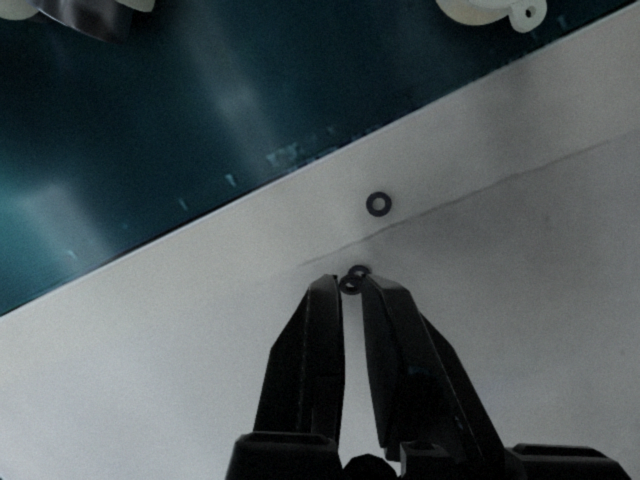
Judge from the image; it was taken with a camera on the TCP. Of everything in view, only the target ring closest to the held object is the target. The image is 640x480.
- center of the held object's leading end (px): x=351, y=282
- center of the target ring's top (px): x=359, y=277
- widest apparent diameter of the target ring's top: 24 px
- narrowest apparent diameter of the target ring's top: 21 px
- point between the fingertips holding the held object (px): x=351, y=280
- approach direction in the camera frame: [0.05, -0.28, 0.96]
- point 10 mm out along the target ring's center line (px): x=361, y=288
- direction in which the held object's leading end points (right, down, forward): [0.04, -0.65, 0.76]
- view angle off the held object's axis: 49 deg
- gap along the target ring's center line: 11.7 mm
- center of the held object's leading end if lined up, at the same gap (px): x=361, y=290
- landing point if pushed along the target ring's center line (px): x=350, y=270

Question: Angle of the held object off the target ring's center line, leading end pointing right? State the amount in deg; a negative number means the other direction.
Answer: 3

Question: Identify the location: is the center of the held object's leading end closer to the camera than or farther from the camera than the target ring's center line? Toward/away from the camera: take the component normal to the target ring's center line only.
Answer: closer

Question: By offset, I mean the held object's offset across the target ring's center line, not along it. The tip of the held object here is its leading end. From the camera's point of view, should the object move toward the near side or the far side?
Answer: Toward the far side.

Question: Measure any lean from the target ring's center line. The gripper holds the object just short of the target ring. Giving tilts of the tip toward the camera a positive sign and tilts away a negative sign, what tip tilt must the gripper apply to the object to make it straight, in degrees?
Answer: -24°

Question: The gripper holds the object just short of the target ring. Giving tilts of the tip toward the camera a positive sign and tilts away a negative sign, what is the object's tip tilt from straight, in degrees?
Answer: +24°
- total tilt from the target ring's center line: 24 deg
